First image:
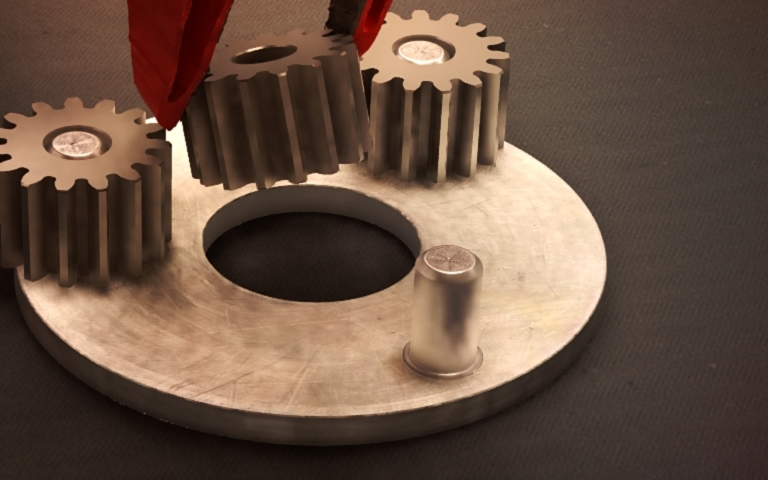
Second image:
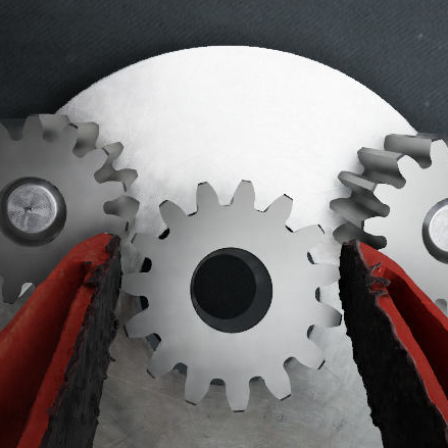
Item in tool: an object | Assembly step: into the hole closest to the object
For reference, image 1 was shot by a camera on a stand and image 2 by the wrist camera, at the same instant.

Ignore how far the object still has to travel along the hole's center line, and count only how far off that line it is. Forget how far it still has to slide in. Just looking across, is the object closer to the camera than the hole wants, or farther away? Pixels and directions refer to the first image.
farther away
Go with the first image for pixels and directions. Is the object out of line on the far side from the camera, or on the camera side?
On the far side from the camera, 6 mm.
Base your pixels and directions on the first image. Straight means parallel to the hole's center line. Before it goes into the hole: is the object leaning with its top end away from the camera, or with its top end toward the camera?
away
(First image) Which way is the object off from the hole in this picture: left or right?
left
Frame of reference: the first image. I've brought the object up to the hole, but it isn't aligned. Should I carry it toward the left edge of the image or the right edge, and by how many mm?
The right edge, 7 mm
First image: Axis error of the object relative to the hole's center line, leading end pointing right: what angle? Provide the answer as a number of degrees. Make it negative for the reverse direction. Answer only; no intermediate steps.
11
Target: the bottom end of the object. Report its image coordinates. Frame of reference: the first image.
(282, 160)
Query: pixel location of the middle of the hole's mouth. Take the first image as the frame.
(311, 241)
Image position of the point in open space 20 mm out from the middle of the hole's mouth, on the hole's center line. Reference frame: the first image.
(314, 167)
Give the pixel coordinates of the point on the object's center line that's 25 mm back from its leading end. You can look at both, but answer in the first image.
(264, 56)
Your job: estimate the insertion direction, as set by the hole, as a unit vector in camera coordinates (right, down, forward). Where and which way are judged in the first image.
[-0.04, 0.84, 0.53]
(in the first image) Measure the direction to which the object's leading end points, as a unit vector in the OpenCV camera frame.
[0.16, 0.94, 0.31]
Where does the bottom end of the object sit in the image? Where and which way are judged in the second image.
(224, 286)
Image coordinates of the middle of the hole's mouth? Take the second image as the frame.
(228, 296)
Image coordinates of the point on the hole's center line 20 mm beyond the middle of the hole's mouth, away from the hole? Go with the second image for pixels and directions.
(235, 328)
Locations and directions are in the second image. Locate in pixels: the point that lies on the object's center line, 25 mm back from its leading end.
(231, 289)
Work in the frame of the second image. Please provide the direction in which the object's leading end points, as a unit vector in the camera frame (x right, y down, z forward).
[0.00, 0.24, 0.97]
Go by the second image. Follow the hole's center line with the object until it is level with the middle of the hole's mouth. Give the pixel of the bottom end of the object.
(219, 263)
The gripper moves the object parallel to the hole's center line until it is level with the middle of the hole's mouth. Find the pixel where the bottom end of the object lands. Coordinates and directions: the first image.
(281, 226)
